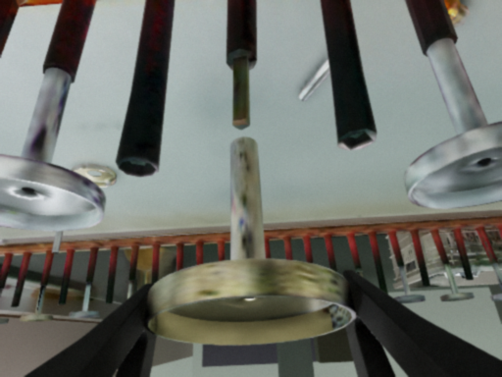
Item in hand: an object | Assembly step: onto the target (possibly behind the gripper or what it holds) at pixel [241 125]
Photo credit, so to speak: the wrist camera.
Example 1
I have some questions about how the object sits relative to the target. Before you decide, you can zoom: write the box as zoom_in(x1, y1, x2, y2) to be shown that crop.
zoom_in(200, 100, 310, 210)
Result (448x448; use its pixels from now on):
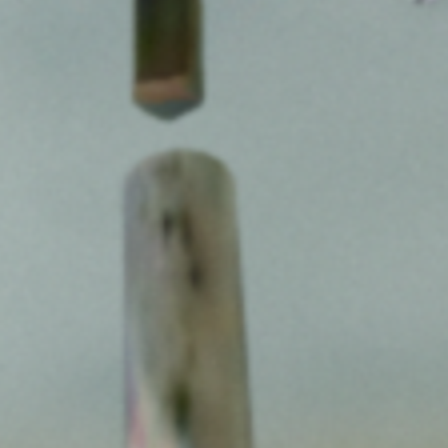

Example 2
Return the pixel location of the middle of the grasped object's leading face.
(179, 188)

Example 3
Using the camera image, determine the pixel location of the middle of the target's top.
(168, 101)

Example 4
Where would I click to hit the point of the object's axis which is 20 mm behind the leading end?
(185, 335)

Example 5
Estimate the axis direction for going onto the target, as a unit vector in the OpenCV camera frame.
[-0.04, -0.91, 0.42]

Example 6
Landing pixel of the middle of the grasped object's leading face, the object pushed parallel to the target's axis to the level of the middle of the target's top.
(175, 99)

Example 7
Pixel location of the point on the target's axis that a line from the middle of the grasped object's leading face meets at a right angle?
(172, 190)

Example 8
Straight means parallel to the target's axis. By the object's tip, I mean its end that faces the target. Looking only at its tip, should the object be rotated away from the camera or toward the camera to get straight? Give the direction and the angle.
Toward the camera, 10°

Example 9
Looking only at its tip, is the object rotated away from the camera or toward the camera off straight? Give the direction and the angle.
Away from the camera, 10°

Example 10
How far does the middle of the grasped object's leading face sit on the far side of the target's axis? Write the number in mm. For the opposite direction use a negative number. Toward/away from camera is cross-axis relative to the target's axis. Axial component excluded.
-0.3

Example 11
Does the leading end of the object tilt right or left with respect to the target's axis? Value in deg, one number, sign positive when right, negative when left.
0
